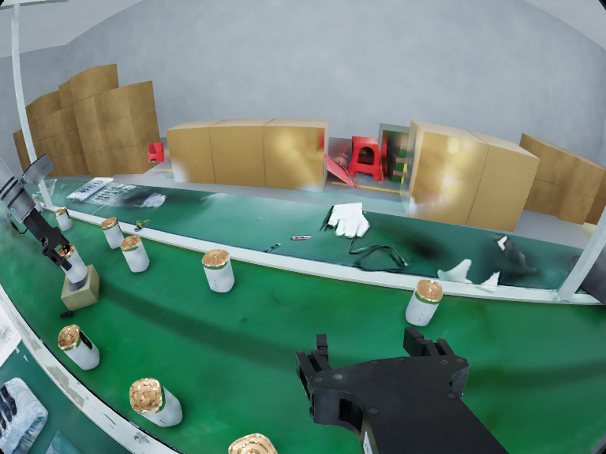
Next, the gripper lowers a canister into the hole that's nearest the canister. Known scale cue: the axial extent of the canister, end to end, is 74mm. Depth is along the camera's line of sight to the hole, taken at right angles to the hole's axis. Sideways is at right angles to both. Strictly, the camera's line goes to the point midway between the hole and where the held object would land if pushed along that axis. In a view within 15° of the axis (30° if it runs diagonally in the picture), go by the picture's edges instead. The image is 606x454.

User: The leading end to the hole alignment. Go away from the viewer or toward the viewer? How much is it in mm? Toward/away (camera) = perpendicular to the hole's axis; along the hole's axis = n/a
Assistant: Unclear from this view: somewhere between 22.0 mm toward and 3.0 mm toward. I'd look again from closer, or from another side.
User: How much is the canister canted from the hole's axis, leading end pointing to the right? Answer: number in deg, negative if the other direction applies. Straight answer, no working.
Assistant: 2.1
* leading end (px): (79, 275)
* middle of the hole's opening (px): (77, 282)
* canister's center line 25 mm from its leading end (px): (74, 267)
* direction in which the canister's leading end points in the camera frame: [0.05, 0.83, 0.56]
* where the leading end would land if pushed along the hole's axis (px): (79, 276)
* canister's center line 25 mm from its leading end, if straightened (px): (74, 267)
